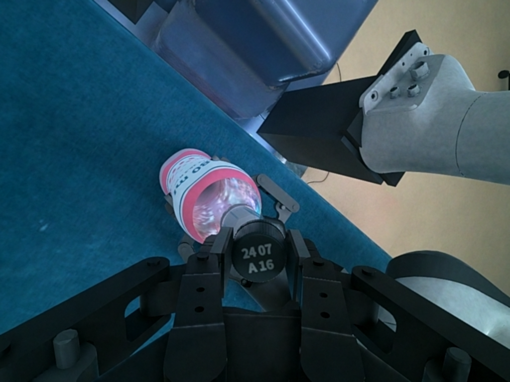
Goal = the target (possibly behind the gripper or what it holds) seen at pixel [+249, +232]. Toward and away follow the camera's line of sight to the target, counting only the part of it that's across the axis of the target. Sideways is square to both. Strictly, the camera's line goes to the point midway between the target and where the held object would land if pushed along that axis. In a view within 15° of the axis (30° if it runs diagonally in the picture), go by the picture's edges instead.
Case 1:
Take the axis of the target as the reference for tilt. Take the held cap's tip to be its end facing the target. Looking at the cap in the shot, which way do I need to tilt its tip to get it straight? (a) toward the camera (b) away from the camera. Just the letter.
a
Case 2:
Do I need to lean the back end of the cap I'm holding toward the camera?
No.
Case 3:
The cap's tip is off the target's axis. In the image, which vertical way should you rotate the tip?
Down
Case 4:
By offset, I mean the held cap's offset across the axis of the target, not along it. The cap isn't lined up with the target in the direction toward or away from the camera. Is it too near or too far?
Too far
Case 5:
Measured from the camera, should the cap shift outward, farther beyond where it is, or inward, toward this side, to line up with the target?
Inward
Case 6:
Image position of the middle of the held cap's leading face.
(259, 243)
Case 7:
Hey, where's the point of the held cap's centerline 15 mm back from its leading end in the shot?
(258, 255)
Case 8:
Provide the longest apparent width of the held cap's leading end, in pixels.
52 px
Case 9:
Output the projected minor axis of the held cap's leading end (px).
47 px
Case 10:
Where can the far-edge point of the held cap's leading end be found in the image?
(275, 261)
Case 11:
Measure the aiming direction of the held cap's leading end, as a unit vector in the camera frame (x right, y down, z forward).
[0.02, -0.25, 0.97]
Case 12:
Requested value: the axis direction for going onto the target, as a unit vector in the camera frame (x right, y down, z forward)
[-0.42, -0.23, 0.88]
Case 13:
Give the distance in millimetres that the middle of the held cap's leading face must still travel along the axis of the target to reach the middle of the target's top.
7 mm
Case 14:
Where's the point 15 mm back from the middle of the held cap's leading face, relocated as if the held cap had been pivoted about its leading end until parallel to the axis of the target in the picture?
(270, 254)
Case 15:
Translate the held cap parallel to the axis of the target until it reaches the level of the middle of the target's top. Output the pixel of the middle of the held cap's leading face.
(253, 238)
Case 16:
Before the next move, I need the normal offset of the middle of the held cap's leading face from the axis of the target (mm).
6 mm
